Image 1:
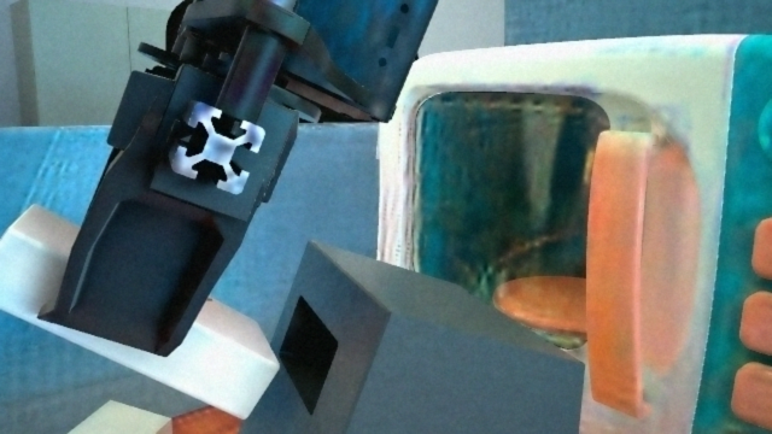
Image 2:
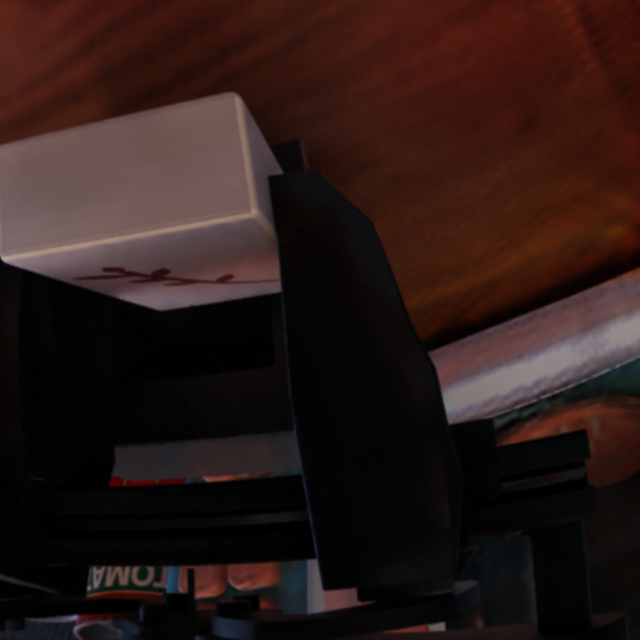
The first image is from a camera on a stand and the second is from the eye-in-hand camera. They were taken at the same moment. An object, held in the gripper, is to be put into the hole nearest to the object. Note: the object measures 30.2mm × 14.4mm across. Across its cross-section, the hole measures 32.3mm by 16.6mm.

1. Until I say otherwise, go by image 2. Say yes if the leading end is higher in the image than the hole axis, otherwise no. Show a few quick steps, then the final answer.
Leading end at [231, 261], hole at [189, 334]
Gap along the axis ≈ 6.7 mm
Pushed straight in, it lands at [240, 275]
Its miss has a component of 53.0 px toward the top of the picture
Scale that way ≈ 4.86 px/mm
Offset = 53.0 / 4.86 = 10.9 mm
So: yes

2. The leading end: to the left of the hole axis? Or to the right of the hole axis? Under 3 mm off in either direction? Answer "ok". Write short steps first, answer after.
Leading end at [231, 261], hole at [189, 334]
Gap along the axis ≈ 6.7 mm
Pushed straight in, it lands at [240, 275]
Its miss has a component of 53.1 px to the right
Scale that way ≈ 5.06 px/mm
Offset = 53.1 / 5.06 = 10.5 mm
So: right

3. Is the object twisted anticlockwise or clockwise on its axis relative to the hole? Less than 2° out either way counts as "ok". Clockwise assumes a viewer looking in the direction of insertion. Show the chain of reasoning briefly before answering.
Across its leading end, its midline runs from [226, 224] to [236, 300]
Matched to the hole, that would run from [227, 224] to [235, 300]
So it's rolled about 1° anticlockwise
So: ok

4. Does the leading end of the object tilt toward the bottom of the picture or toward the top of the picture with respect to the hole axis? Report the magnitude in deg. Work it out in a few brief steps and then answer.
Leading end at [231, 261]
50 mm back along its center line: [143, 198]
If it were straight, that would be at [132, 111]
The difference has a component of 82.5 px toward the bottom of the picture
At about 6.76 px/mm, that's 82.5 / 6.76 = 12.2 mm
Its tail end leans asin(12.2 / 50) = 14° that way, so its leading end points toward the top of the picture
So: up, 14°

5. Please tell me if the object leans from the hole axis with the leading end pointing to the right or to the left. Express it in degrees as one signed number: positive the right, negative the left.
-1

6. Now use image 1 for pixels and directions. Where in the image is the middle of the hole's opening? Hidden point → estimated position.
[305, 349]

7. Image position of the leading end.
[253, 367]

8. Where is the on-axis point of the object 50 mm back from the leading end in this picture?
[51, 266]

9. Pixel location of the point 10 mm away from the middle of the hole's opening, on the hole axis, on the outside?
[264, 340]

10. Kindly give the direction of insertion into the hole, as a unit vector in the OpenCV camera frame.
[0.86, 0.29, 0.42]

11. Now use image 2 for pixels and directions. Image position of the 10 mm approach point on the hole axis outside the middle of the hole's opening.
[172, 318]

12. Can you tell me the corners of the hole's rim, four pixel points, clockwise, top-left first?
[111, 305], [269, 282], [275, 366], [110, 384]

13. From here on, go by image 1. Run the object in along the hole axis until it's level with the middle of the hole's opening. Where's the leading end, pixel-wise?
[279, 372]
